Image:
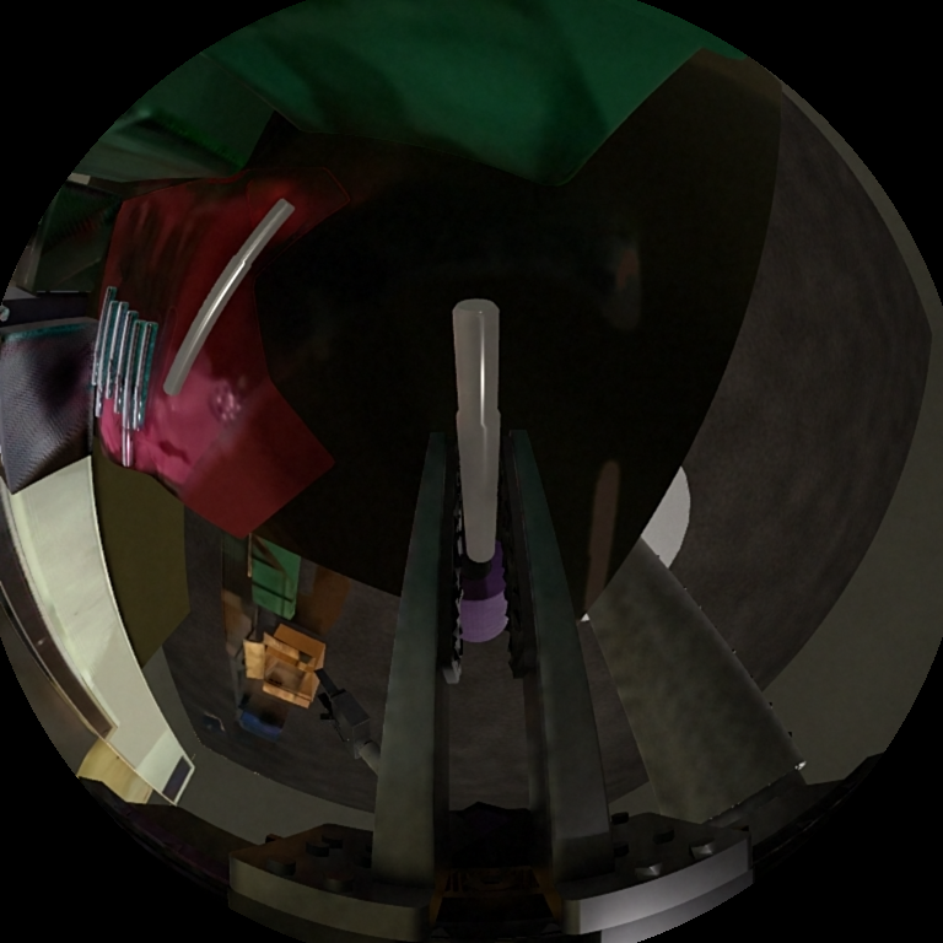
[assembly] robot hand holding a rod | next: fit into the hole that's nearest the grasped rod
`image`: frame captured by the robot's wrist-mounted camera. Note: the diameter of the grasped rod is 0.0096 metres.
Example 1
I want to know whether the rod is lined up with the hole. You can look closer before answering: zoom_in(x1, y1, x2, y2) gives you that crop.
zoom_in(400, 460, 550, 610)
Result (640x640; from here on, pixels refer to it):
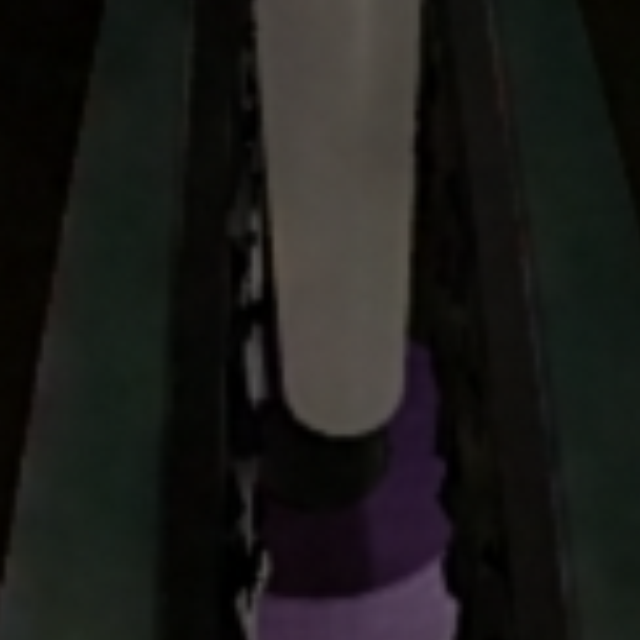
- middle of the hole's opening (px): (317, 450)
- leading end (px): (343, 391)
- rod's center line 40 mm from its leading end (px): (338, 57)
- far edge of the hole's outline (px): (316, 397)
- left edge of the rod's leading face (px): (284, 392)
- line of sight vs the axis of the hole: 33 deg
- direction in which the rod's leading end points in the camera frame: [0.03, 0.68, 0.73]
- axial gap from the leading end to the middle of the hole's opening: 3.3 mm
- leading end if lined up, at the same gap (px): (316, 428)
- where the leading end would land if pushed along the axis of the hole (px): (344, 414)
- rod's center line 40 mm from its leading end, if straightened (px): (338, 13)

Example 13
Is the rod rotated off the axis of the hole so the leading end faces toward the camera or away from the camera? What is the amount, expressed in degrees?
away, 6 deg

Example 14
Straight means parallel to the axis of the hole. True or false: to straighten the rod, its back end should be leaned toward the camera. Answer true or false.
false

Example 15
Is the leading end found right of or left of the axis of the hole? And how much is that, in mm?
right, 2.2 mm

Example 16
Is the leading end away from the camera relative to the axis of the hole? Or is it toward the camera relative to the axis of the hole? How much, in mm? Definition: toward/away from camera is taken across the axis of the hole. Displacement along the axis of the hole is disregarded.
away, 3.6 mm
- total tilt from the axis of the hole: 6 deg
